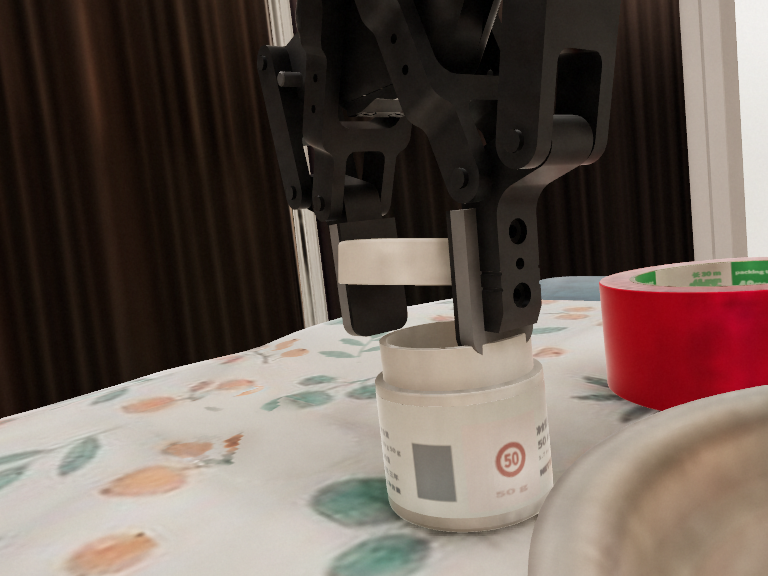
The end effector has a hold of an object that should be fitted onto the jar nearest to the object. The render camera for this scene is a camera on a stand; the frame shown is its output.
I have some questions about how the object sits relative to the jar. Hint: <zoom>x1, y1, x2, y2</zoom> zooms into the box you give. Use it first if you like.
<zoom>220, 110, 590, 480</zoom>
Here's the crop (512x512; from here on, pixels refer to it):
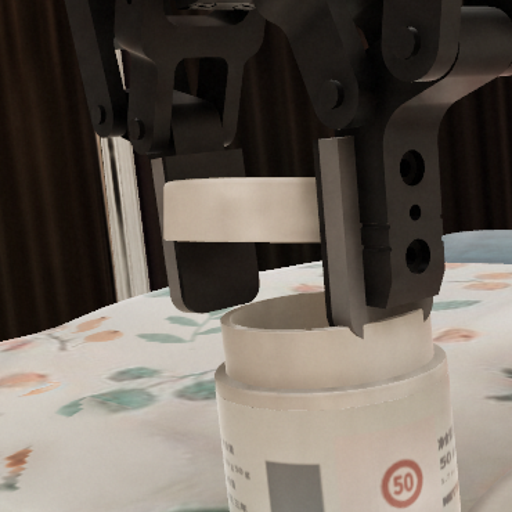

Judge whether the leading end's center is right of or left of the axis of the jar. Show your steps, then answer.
Leading end at [282, 240], jar at [323, 307]
Gap along the axis ≈ 13.9 mm
Pushed straight on, it lands at [289, 303]
Its miss has a component of 33.4 px left
Scale that way ≈ 4.74 px/mm
Offset = 33.4 / 4.74 = 7.0 mm
=> Left

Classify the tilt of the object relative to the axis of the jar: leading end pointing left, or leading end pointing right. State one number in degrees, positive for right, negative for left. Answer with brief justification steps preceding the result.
Leading end at [282, 240]
10 mm back along its center line: [282, 193]
If it were straight, that would be at [277, 193]
The difference has a component of 5.0 px right
At about 4.67 px/mm, that's 5.0 / 4.67 = 1.1 mm
Its upper end leans asin(1.1 / 10) = 6° that way, so its leading end points left
=> -6

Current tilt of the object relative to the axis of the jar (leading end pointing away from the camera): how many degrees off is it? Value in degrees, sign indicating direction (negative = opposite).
-5

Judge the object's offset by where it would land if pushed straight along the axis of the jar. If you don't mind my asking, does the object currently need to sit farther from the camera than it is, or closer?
closer
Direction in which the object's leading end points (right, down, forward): [0.00, 1.00, 0.02]
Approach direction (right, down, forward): [0.11, 0.99, 0.11]
